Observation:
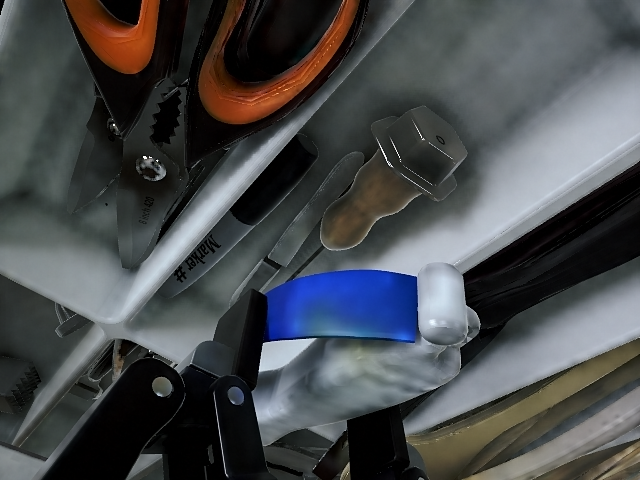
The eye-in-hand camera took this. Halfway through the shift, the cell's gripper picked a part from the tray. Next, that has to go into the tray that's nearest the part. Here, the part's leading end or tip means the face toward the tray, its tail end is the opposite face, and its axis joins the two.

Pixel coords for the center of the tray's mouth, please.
(340, 238)
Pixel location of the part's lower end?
(305, 338)
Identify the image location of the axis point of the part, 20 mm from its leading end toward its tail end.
(295, 386)
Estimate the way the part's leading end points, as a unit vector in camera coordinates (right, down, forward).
[0.16, -0.69, 0.71]
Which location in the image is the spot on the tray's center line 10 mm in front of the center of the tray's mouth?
(339, 253)
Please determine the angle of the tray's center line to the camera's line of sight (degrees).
37.9 deg
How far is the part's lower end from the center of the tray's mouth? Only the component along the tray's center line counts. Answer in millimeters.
39 mm
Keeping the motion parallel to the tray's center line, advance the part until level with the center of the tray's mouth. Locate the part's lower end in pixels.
(314, 272)
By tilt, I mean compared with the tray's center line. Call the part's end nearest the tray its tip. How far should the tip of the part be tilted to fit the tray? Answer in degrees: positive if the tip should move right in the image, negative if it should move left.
-3.9°
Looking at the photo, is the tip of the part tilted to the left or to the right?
To the right.
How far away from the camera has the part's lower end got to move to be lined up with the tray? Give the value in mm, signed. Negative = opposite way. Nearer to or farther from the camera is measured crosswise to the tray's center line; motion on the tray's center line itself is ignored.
-21
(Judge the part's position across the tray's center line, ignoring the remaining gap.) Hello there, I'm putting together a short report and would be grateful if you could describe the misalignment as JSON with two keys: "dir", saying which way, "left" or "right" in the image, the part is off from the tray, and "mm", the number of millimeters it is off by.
{"dir": "left", "mm": 10}
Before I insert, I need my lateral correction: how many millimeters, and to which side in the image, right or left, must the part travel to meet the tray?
10 mm, right
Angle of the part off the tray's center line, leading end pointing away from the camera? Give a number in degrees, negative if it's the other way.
-6.2
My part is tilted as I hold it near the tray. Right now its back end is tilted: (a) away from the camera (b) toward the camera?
a
